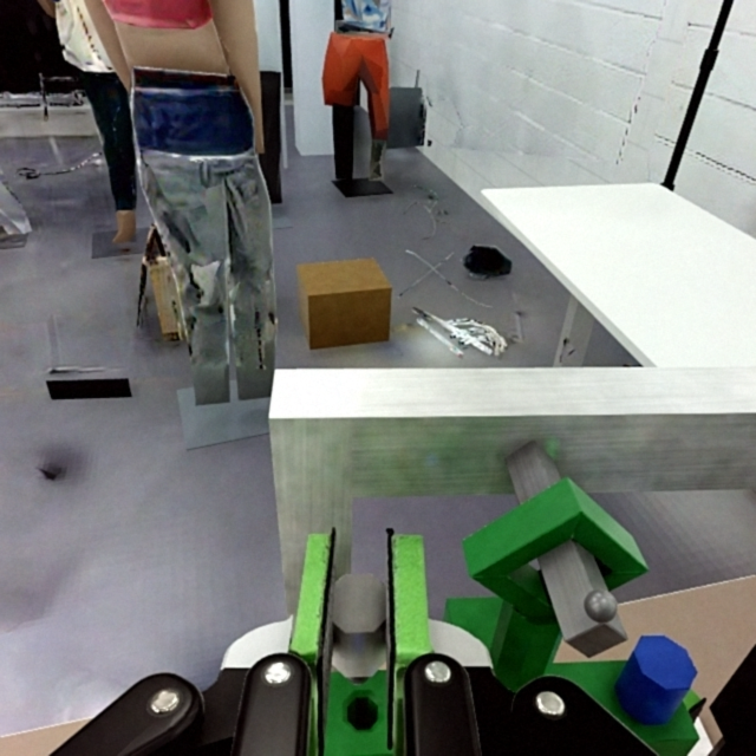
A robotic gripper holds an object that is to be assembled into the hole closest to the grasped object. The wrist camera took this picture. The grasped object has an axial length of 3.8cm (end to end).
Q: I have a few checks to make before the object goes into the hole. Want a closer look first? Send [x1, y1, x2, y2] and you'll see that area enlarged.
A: [230, 586, 400, 756]
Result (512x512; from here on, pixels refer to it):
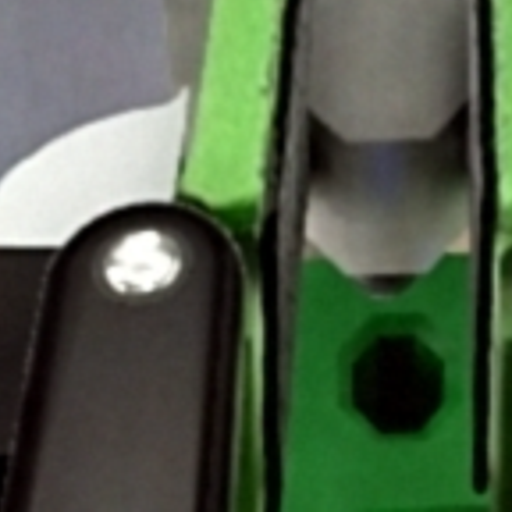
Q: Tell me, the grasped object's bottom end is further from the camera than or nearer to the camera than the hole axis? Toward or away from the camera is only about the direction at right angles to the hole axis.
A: Further
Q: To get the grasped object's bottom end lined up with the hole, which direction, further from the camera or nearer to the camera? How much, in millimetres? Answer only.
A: 1 mm nearer
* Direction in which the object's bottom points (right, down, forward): [-0.02, 0.79, 0.61]
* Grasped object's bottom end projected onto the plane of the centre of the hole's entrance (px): (381, 359)
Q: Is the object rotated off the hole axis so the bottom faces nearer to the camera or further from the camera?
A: Further
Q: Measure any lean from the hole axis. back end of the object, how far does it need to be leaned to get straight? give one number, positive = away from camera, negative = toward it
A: +2°
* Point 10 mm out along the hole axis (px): (401, 323)
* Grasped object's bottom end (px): (384, 279)
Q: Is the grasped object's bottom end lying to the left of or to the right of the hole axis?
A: Left
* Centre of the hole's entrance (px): (399, 375)
